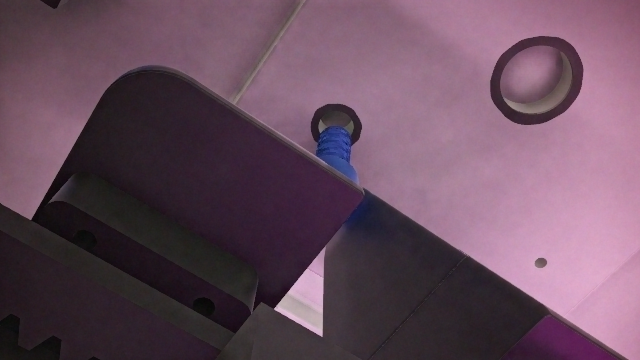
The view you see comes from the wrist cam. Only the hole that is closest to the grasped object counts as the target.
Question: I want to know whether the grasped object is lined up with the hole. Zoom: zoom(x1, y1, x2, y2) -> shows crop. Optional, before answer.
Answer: zoom(280, 100, 380, 200)
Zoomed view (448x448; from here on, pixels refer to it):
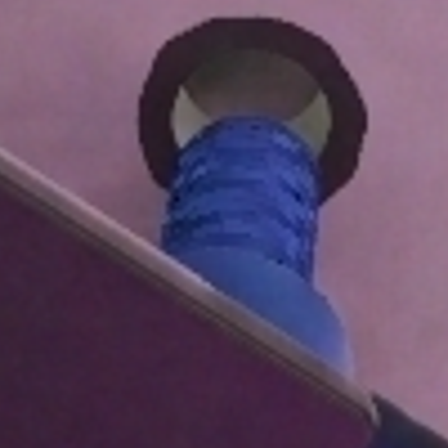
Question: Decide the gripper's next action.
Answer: Swing the grasped object's back end 4 degrees nearer to the camera, pivoting on its leading end. Move the grasped object 3.0 mm nearer to the camera. Then slide it straight in.
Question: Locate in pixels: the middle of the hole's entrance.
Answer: (251, 123)
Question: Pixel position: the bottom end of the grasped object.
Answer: (246, 181)
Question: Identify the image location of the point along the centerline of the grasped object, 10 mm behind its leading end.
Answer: (237, 267)
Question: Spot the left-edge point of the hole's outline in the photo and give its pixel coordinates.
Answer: (171, 121)
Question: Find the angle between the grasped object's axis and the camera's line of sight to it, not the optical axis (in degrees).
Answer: 27 degrees
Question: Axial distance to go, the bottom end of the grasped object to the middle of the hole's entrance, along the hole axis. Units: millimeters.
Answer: 1.1 mm
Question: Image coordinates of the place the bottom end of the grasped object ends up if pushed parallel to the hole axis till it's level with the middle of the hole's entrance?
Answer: (246, 173)
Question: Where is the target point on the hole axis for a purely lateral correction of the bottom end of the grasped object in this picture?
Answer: (250, 130)
